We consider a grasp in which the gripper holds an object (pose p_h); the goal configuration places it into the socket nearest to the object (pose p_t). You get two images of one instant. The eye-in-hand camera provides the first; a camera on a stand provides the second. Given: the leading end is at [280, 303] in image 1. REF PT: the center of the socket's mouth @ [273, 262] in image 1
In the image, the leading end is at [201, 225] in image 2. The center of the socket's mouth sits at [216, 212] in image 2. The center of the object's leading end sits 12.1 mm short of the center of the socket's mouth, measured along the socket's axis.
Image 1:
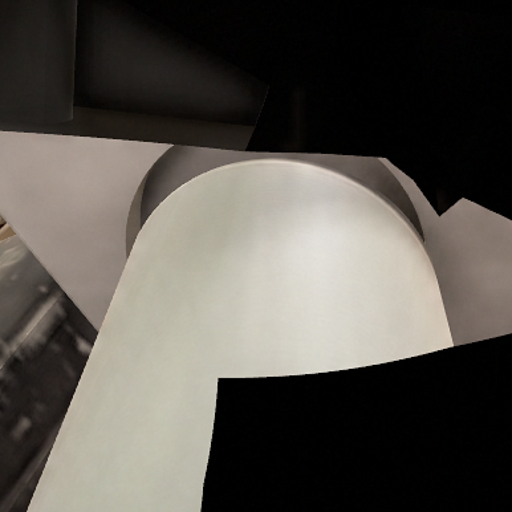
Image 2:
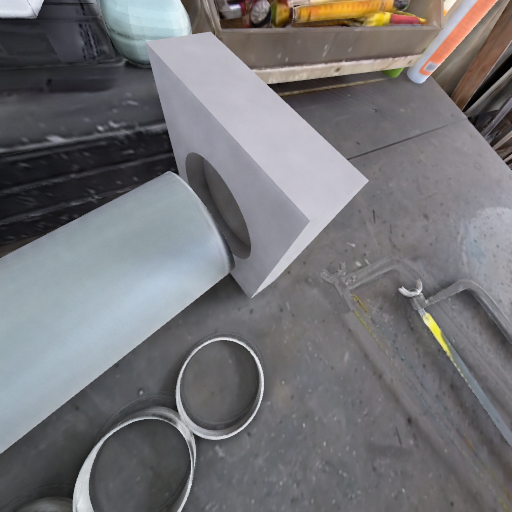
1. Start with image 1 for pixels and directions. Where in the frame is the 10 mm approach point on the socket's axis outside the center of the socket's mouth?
[268, 281]

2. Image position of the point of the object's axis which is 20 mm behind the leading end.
[277, 350]

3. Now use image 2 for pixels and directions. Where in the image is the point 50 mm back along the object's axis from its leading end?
[132, 270]

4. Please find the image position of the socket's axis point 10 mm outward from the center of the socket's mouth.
[203, 219]

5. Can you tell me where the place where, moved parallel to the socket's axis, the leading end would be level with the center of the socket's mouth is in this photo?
[216, 216]

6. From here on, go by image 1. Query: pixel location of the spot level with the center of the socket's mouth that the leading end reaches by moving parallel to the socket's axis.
[285, 279]

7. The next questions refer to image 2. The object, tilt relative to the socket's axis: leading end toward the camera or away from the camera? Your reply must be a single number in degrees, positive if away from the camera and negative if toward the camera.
0

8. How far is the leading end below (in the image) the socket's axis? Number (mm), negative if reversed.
+2.8

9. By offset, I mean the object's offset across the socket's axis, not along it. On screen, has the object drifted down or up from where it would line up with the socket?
Down

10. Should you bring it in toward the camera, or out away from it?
In toward the camera

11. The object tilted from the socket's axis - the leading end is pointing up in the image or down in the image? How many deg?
up, 4 degrees

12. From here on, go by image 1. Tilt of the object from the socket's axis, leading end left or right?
left

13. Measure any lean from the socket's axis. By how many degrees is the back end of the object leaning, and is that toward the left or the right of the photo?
4°, toward the right.
